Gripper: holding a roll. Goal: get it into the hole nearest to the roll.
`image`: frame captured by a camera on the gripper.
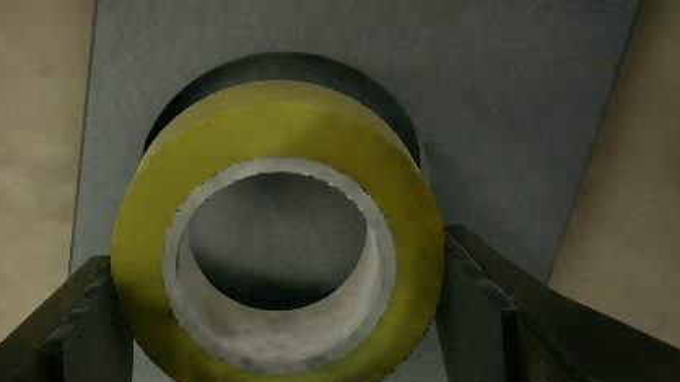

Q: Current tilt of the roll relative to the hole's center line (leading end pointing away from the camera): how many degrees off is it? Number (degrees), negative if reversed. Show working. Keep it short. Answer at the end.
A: Leading end at (277, 229)
10 mm back along its center line: (278, 251)
If it were straight, that would be at (278, 256)
The difference has a component of 4.3 px toward the camera
At about 5.95 px/mm, that's 4.3 / 5.95 = 0.7 mm
Its rear end leans asin(0.7 / 10) = 4° that way, so its leading end points away from the camera
So: 4

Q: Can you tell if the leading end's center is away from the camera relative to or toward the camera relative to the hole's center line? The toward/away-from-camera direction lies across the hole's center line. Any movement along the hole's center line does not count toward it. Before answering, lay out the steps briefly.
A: Leading end at (277, 229), hole at (283, 196)
Gap along the axis ≈ 19.4 mm
Pushed straight in, it lands at (275, 185)
Its miss has a component of 11.8 px toward the camera
Scale that way ≈ 5.14 px/mm
Offset = 11.8 / 5.14 = 2.3 mm
So: toward

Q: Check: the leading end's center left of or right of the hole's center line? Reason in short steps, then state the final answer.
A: Leading end at (277, 229), hole at (283, 196)
Gap along the axis ≈ 19.4 mm
Pushed straight in, it lands at (275, 185)
Its miss has a component of 7.3 px left
Scale that way ≈ 5.53 px/mm
Offset = 7.3 / 5.53 = 1.3 mm
So: left
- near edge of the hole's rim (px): (273, 51)
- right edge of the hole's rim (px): (429, 187)
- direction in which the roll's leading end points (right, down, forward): [-0.02, -0.34, 0.94]
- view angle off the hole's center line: 22°
